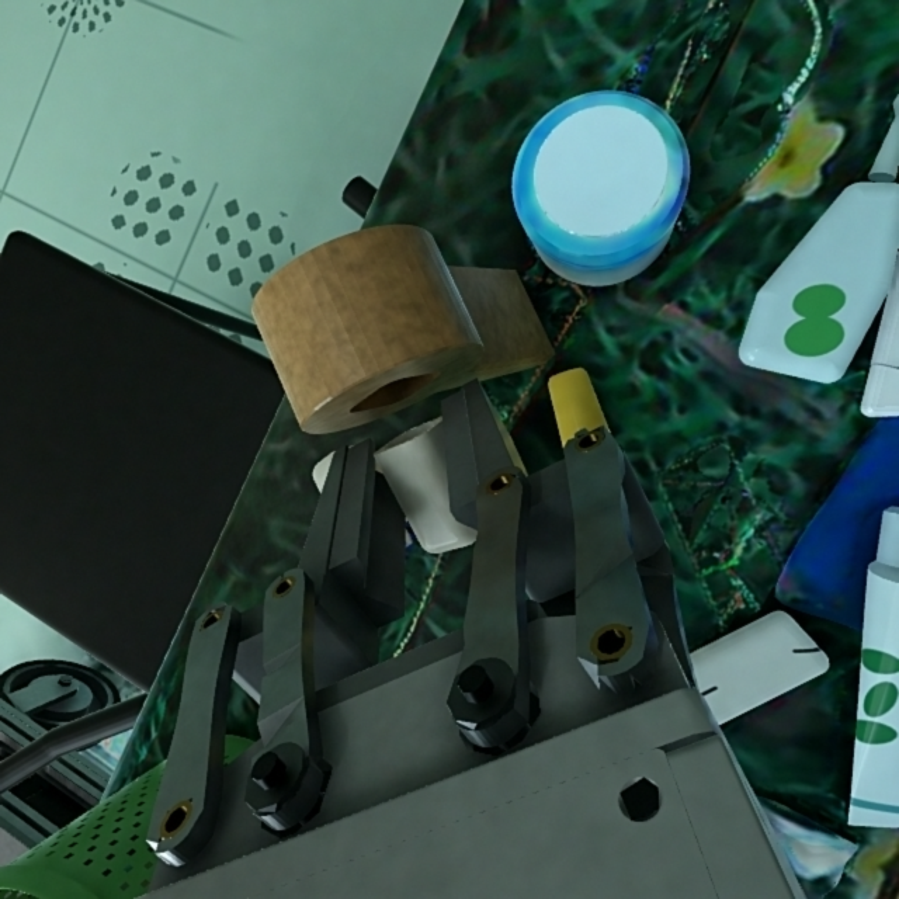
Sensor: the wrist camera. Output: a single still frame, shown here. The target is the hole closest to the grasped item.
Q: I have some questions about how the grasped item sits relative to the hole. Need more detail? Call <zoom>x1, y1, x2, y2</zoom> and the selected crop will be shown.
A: <zoom>200, 250, 520, 570</zoom>
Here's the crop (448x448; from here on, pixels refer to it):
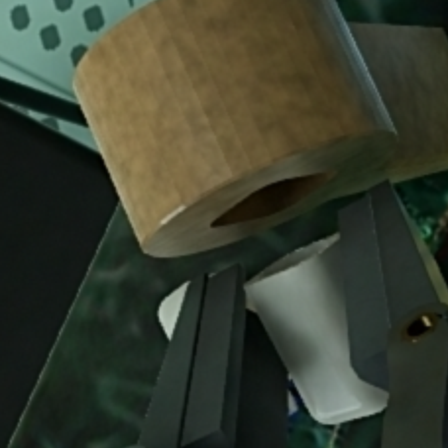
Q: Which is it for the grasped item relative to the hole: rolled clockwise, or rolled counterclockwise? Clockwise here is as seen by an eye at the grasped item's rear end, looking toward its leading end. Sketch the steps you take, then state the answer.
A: Across its leading end, its midline runs from [261, 271] to [333, 240]
Matched to the hole, that would run from [264, 269] to [329, 243]
So it's rolled about 7° clockwise
Answer: clockwise
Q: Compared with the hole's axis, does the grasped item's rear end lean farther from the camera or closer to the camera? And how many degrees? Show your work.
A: If it were straight, the grasped item would be seen about 82° from end-on
It's seen about 96° from end-on
Its rear end leans 96 - 82 = 14° farther from the camera, so its leading end points closer to the camera
Answer: farther, 14 degrees
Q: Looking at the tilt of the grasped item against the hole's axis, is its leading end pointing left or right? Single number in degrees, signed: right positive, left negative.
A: -4
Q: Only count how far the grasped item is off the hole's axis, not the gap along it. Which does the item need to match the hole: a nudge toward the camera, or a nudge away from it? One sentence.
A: It needs a nudge toward the camera.
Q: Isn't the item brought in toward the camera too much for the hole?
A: No
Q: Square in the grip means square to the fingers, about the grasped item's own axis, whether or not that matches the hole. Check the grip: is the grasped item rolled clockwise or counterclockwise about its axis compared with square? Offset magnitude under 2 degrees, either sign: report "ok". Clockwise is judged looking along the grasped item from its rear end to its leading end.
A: counterclockwise
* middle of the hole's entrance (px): [273, 199]
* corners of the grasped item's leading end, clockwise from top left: [233, 291], [286, 254], [356, 223], [307, 260]
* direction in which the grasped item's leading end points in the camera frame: [-0.46, -0.88, -0.15]
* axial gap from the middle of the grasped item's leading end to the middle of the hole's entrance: 11.9 mm
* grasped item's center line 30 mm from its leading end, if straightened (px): [355, 389]
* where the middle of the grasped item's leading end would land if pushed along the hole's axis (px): [273, 205]
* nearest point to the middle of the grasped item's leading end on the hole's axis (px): [297, 252]
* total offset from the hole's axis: 5.0 mm
